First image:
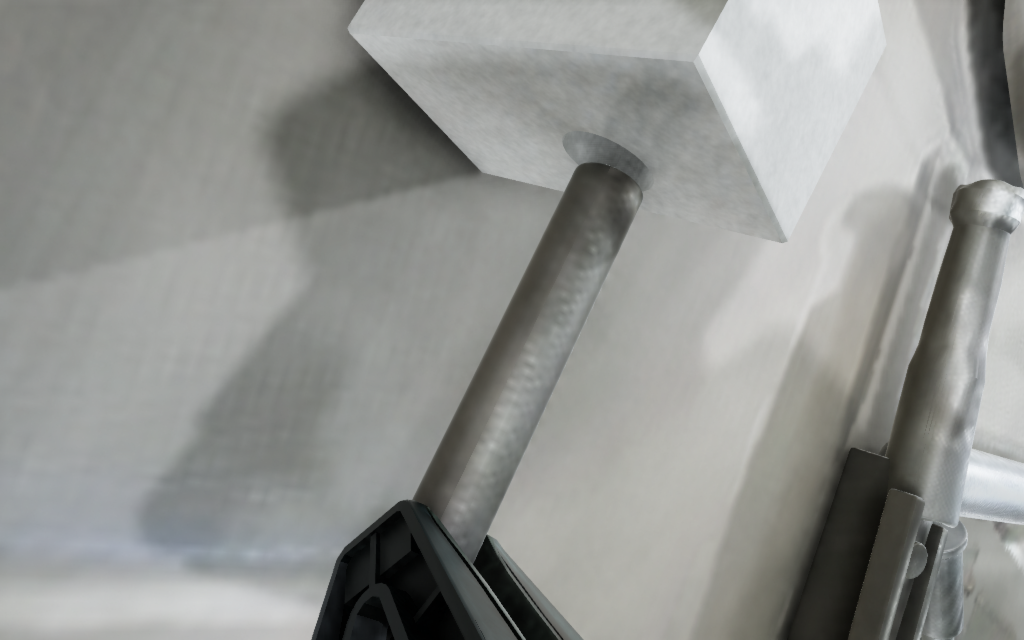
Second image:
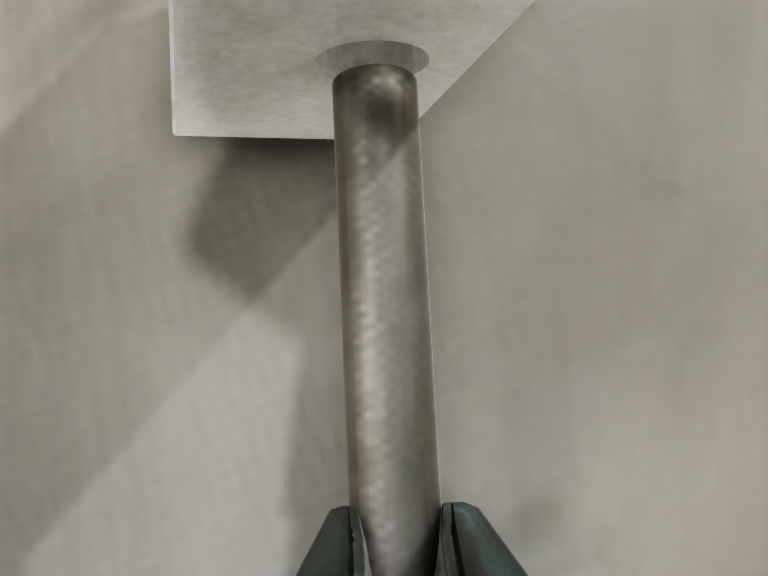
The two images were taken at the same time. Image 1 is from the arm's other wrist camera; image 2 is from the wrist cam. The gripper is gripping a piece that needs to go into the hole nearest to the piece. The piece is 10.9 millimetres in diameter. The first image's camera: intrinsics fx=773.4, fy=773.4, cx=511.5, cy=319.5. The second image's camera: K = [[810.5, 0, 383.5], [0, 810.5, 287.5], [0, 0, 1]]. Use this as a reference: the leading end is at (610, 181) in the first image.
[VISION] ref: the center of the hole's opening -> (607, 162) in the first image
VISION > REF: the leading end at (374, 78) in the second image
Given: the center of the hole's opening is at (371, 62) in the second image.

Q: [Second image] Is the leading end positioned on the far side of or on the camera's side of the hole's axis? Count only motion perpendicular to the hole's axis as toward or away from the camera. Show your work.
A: The second image: leading end at (374, 78), hole at (371, 62)
The first image: leading end at (610, 181), hole at (607, 162)
Let g be the gap along the axis, d the offset away from the second image's camera, and s the offset to the right in the second image
s ≈ 0.3 mm
In the second image it looks 2.0 mm out along the axis: 0.94 g + 0.34 d = 2.0
In the first image it looks 1.8 mm across the axis (right is positive): -0.59 d + 0.81 s = 1.8
Solving: g = 3.1 mm, d = -2.6 mm
=> camera's side

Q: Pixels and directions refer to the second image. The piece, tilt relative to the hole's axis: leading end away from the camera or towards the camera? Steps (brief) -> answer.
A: If it were straight, the piece would be seen about 71° from end-on
It's seen about 66° from end-on
Its rear end leans 71 - 66 = 5° towards the camera, so its leading end points away from the camera
=> away

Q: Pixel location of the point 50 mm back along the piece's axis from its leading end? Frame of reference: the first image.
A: (459, 495)

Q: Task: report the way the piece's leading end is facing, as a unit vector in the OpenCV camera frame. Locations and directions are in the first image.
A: [0.43, -0.88, 0.22]

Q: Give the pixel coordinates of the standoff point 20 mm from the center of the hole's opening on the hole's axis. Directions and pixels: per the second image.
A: (378, 212)

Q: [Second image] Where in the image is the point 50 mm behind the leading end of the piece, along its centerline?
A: (393, 477)

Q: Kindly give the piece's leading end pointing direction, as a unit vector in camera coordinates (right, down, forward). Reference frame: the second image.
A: [-0.05, -0.99, 0.16]

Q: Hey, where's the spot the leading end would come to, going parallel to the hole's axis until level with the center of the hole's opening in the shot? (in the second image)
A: (373, 55)

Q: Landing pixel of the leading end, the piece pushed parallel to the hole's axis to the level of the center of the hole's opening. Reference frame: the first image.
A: (620, 163)
